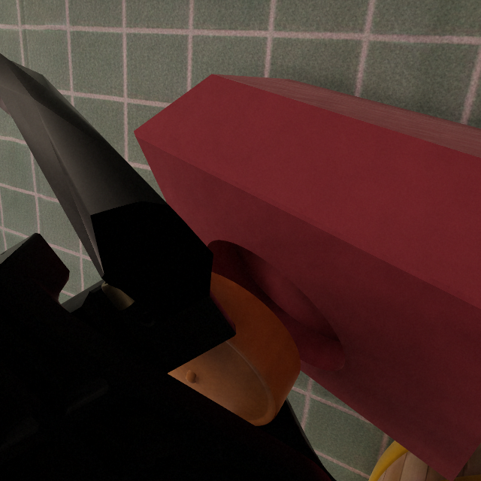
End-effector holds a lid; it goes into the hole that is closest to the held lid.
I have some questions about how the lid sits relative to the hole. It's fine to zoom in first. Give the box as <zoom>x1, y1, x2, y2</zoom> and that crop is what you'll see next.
<zoom>150, 181, 450, 481</zoom>
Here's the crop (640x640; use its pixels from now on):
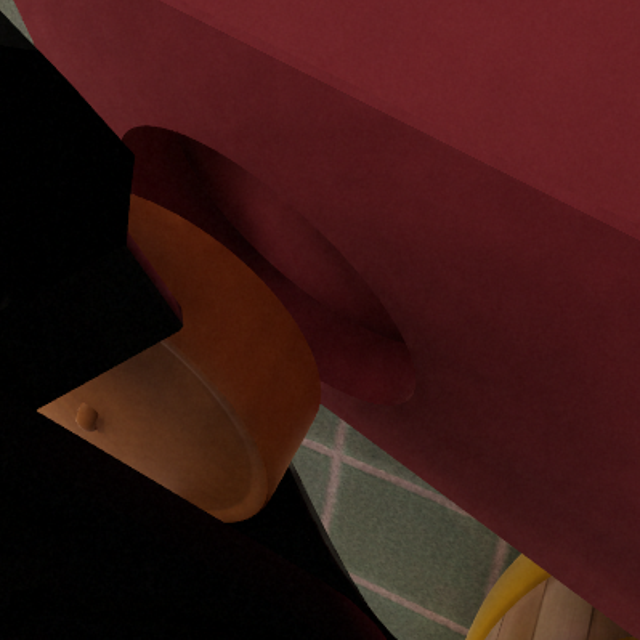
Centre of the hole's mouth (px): (255, 269)
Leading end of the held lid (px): (161, 320)
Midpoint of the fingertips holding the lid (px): (114, 318)
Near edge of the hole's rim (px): (307, 219)
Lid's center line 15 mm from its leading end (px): (112, 385)
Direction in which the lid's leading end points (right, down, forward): [0.52, -0.59, 0.62]
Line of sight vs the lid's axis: 62°
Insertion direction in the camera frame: [0.67, -0.65, 0.37]
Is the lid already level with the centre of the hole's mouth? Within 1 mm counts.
No
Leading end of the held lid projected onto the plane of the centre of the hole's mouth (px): (226, 251)
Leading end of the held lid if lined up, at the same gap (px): (190, 341)
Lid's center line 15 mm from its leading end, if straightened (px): (101, 384)
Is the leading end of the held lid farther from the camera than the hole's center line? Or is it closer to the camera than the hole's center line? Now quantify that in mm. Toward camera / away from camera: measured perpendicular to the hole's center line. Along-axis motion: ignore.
4.1 mm farther
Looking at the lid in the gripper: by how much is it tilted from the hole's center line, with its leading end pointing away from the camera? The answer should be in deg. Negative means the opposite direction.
16
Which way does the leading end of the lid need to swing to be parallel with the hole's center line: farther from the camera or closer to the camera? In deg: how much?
16° closer
